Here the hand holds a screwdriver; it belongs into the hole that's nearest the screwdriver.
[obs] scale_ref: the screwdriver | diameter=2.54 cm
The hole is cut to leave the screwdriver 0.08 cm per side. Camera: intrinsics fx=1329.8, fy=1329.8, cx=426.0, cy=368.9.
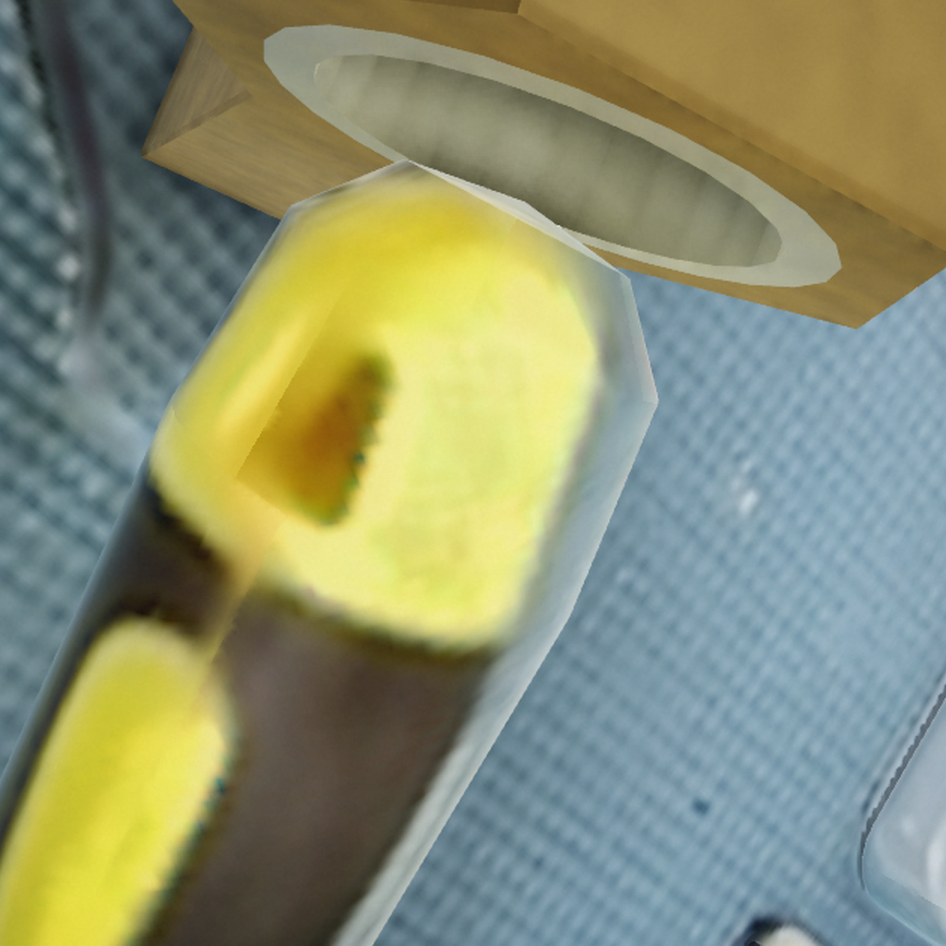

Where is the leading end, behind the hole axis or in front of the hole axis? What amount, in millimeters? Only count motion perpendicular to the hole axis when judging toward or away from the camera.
In front, 0.3 mm
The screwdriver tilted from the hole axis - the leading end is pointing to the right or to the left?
Right
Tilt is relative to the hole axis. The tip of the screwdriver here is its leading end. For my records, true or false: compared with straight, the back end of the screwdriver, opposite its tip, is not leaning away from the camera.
False
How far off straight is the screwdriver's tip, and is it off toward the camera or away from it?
11°, toward the camera
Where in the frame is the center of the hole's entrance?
[542, 169]
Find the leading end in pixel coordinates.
[524, 201]
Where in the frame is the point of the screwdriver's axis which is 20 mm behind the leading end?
[357, 524]
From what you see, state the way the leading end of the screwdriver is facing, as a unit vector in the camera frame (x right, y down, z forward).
[0.45, -0.88, -0.15]
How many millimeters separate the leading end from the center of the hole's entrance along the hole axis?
2.0 mm
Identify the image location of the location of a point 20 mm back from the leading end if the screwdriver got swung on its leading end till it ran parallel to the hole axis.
[384, 550]
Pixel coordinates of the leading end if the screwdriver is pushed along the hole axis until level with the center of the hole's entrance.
[538, 167]
